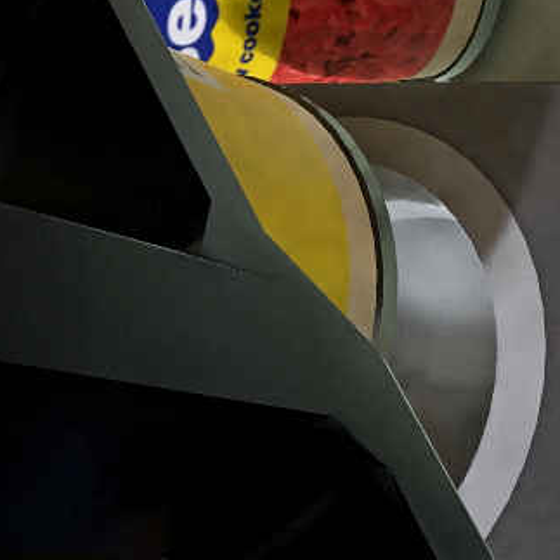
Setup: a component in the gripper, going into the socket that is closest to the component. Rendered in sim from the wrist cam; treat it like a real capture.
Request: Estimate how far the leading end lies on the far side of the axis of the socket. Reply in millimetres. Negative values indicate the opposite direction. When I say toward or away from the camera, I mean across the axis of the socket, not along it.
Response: 5

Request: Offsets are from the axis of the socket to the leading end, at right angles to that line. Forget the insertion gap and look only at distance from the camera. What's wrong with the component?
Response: Too far from the camera.

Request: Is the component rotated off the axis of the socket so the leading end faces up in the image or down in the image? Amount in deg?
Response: 7° up

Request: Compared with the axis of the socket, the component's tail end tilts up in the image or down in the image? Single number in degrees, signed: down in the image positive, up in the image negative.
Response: 7

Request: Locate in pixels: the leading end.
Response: x=202, y=304

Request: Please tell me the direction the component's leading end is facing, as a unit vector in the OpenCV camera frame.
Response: [0.59, 0.19, 0.79]

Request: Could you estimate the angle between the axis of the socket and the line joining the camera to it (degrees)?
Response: 37

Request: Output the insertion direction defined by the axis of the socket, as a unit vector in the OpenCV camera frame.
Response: [0.56, 0.32, 0.77]

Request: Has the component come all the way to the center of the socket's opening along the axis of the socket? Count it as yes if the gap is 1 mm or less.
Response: No

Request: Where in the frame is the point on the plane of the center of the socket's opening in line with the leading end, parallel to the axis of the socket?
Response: x=275, y=334

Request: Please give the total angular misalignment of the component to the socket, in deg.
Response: 8
